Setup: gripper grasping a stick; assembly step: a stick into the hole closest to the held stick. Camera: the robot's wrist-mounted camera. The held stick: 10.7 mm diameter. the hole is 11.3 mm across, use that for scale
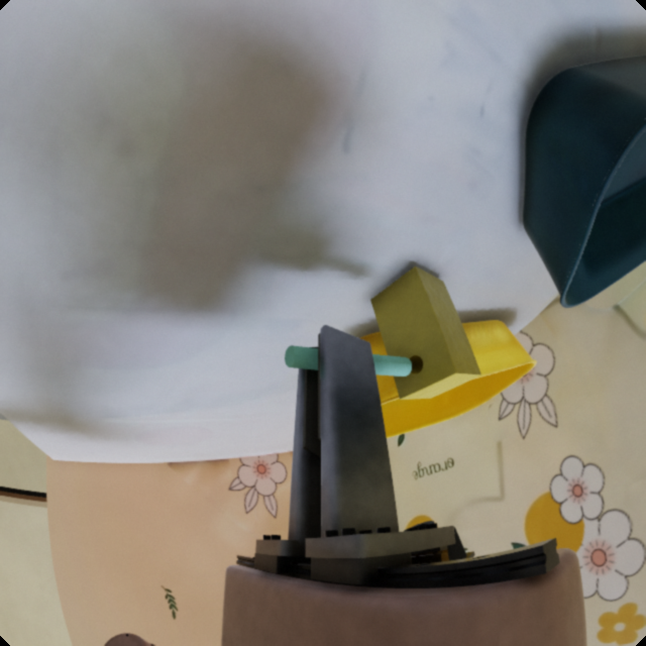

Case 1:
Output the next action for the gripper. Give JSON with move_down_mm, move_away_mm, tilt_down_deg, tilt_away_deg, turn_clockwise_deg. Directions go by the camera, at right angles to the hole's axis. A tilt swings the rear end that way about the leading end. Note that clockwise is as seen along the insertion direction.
{"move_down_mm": -1.9, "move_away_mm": 2.0, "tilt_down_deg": -1, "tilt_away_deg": -4, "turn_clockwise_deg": 0}
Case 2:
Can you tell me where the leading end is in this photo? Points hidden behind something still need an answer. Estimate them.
(404, 366)
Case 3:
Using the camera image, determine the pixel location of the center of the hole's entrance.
(415, 364)
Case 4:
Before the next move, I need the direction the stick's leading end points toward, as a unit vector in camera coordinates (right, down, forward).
[0.82, 0.15, 0.56]
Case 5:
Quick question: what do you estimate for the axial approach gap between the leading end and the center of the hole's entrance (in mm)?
13
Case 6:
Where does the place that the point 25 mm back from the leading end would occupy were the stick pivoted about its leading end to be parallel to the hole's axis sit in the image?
(375, 363)
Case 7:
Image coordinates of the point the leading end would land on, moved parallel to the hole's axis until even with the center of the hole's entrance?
(417, 368)
